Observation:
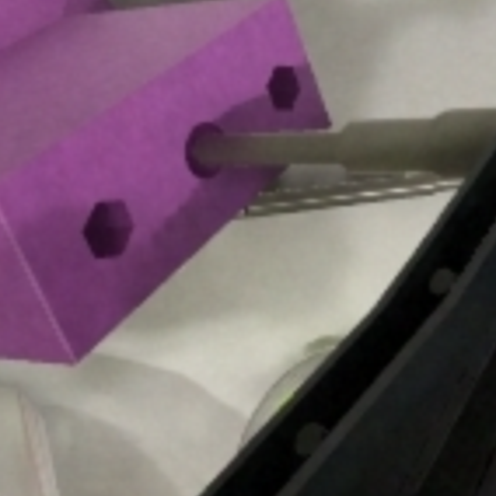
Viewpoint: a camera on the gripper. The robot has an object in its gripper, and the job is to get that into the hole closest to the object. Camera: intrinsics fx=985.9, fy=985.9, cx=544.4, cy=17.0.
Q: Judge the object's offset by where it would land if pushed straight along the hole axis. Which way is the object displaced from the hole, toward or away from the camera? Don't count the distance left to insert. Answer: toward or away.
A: toward
